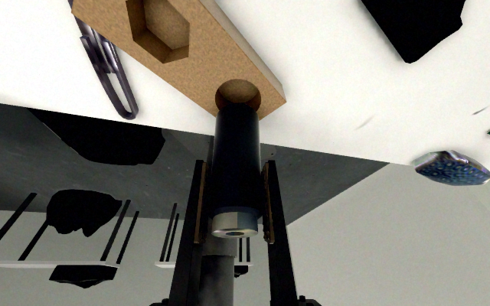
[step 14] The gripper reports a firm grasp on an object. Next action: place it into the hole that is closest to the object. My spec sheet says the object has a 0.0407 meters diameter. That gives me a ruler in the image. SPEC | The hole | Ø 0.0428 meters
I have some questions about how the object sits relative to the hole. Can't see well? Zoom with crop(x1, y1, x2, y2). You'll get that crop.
crop(140, 80, 350, 290)
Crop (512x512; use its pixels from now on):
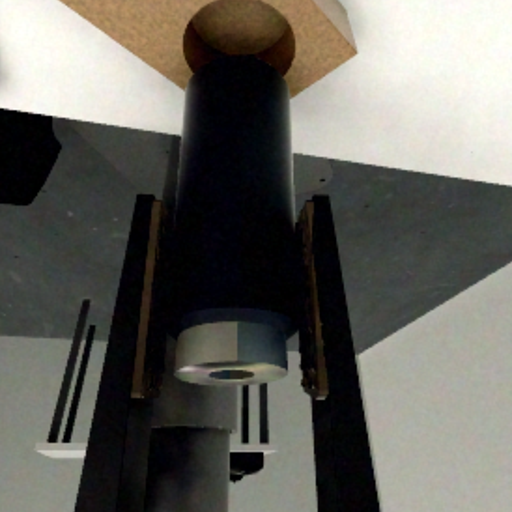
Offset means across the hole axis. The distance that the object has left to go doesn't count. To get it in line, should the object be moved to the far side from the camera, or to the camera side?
To the camera side, 13.8 mm.
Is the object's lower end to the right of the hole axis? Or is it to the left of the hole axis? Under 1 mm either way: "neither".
neither
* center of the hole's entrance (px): [239, 50]
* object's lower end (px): [237, 94]
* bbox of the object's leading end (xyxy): [187, 52, 287, 129]
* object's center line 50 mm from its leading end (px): [236, 200]
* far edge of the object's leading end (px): [237, 129]
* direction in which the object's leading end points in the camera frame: [-0.02, -0.80, 0.60]
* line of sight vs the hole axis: 35 degrees
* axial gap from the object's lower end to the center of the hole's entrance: 0.93 cm
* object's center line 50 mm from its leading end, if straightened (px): [235, 199]
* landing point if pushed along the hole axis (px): [238, 79]
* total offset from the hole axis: 1.38 cm
